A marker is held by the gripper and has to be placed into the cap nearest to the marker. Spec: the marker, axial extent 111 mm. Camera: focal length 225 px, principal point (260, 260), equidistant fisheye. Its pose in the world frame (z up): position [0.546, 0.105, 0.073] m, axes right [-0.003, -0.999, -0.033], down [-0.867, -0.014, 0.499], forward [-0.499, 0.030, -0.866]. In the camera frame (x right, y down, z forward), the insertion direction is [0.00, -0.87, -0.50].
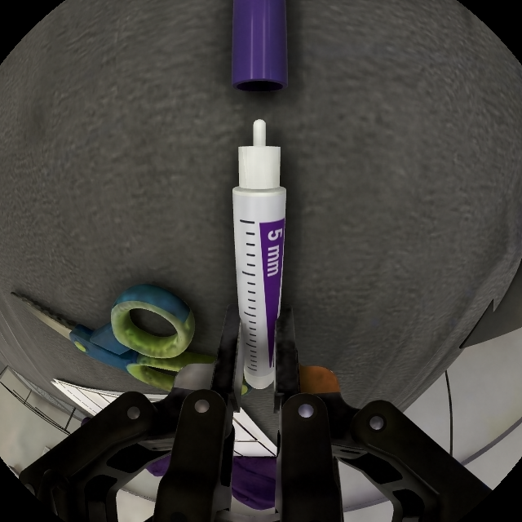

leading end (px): (259, 119)
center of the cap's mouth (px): (259, 86)
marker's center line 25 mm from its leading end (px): (259, 206)
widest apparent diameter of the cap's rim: 46 px
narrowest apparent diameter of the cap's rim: 11 px
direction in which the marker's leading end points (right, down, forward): [0.00, -0.88, -0.47]
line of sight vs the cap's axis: 76°
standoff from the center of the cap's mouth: 10.0 mm
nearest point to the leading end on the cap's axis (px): (259, 119)
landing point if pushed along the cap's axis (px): (259, 85)
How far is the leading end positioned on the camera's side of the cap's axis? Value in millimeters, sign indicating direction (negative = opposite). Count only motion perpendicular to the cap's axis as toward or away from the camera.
1.5
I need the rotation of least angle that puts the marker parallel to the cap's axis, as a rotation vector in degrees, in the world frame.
[0, -2, 0]
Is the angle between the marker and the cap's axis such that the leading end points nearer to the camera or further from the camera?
further
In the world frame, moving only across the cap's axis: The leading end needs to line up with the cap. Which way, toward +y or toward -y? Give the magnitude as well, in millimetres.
0.0 mm
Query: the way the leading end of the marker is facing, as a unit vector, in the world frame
[1.00, 0.00, -0.04]
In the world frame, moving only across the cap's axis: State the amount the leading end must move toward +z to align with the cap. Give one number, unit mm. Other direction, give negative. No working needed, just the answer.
-1.5
